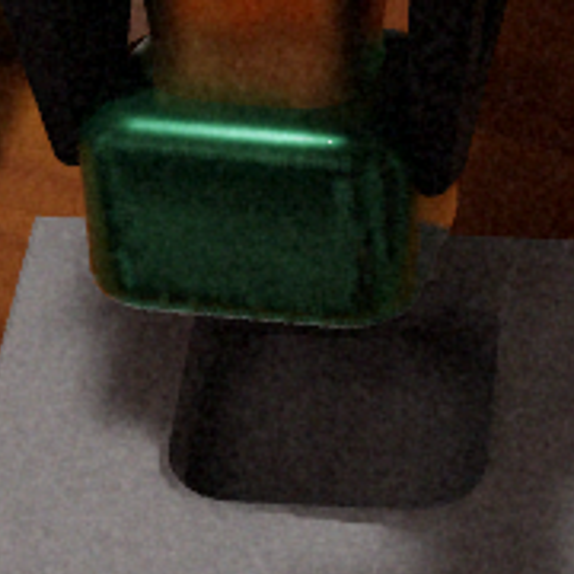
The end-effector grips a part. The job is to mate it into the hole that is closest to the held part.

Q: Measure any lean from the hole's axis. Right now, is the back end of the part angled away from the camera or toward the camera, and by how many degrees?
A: Away from the camera, 18 degrees
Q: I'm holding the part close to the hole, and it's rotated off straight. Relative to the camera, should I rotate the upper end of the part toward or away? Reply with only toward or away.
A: toward
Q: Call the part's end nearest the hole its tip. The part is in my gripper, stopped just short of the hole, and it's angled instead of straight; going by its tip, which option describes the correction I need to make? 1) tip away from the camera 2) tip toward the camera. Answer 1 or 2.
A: 1
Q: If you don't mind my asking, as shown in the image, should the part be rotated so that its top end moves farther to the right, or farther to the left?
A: Its top end should move 3° farther to the left.
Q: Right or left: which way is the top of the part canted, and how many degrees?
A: Right, 3 degrees
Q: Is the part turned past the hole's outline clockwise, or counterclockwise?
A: clockwise
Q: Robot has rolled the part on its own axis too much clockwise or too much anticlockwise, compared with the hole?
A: clockwise
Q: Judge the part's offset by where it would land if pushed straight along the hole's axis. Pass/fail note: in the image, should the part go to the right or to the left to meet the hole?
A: To the right
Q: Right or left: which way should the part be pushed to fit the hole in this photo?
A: It should be pushed to the right.
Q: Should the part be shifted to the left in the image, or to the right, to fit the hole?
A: It should be shifted to the right.
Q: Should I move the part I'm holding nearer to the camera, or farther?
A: I should move it nearer.
